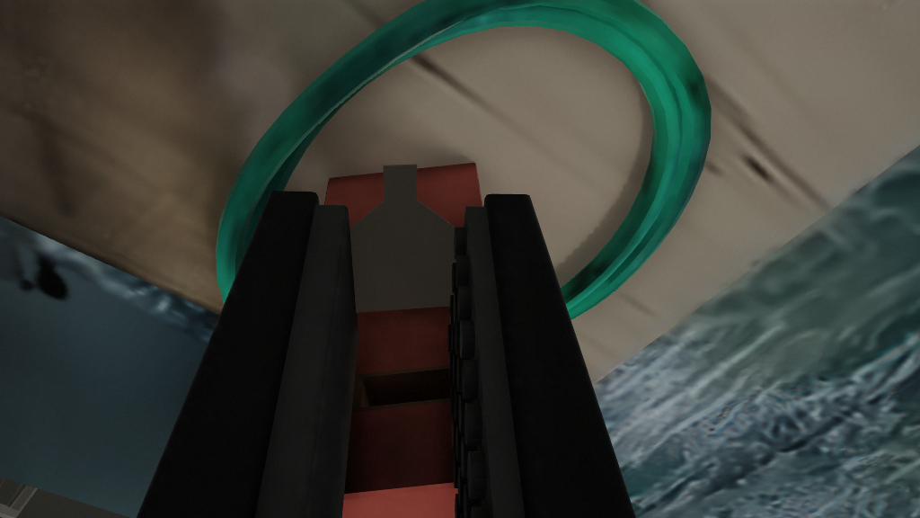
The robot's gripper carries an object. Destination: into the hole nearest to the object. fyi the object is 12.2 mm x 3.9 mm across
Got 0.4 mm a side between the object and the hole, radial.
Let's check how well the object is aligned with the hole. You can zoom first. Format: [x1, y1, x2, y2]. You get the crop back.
[290, 160, 600, 470]
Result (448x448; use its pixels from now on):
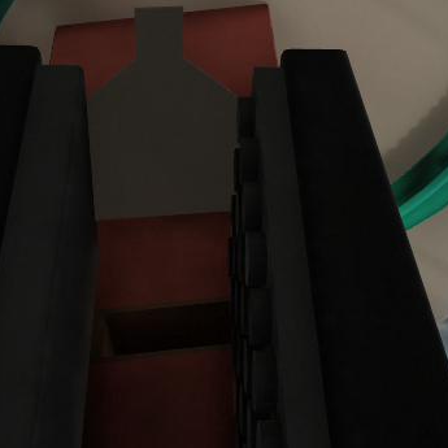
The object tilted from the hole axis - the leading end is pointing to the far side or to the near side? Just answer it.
far side
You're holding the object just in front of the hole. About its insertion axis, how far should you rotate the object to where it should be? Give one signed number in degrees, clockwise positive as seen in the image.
+5°
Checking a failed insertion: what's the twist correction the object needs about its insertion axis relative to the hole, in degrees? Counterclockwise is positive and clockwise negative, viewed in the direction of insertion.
-5°
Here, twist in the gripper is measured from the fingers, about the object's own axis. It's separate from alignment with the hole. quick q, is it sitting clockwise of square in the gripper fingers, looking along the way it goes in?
no
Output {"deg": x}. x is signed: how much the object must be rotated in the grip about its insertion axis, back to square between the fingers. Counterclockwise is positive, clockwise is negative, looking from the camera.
{"deg": -6}
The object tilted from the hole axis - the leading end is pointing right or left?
left
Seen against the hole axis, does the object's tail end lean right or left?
right
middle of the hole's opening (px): [178, 327]
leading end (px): [162, 230]
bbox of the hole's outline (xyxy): [101, 298, 256, 357]
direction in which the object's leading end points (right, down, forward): [-0.05, 0.76, 0.64]
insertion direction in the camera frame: [0.08, 0.77, 0.64]
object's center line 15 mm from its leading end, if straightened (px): [130, 72]
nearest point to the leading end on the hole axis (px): [159, 231]
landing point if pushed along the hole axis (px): [181, 326]
